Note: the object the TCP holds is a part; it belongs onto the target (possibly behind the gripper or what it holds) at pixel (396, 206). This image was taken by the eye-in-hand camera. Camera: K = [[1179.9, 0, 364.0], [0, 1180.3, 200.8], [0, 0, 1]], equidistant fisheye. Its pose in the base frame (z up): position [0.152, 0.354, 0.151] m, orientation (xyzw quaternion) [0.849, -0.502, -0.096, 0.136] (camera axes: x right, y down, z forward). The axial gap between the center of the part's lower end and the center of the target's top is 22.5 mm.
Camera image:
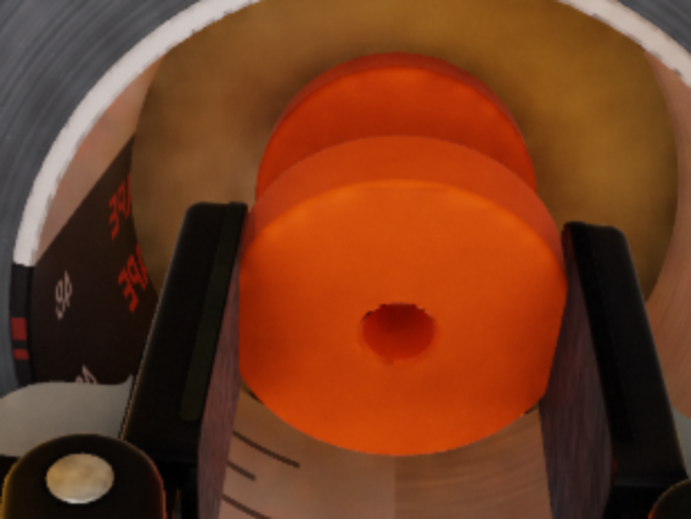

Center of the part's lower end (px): (399, 276)
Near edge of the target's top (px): (396, 66)
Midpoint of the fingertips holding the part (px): (398, 286)
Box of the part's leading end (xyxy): [234, 131, 564, 399]
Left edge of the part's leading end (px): (234, 275)
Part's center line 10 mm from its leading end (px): (398, 334)
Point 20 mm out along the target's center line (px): (396, 266)
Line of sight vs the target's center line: 19°
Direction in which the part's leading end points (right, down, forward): [0.03, -0.54, 0.84]
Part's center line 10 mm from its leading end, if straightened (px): (399, 314)
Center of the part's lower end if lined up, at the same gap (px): (395, 275)
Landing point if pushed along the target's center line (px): (399, 207)

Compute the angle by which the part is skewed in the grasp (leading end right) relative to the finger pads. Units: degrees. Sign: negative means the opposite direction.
0

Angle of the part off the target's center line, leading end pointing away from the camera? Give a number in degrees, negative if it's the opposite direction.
-14

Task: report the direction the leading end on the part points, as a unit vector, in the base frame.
[0.21, 0.11, -0.97]

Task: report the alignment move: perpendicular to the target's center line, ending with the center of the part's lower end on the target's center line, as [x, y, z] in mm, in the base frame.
[-0.1, 0.4, 0.0]

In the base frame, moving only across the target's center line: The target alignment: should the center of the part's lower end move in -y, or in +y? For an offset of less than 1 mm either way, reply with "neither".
neither

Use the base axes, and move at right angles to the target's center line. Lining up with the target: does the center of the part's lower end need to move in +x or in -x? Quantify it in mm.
0.1 mm -x
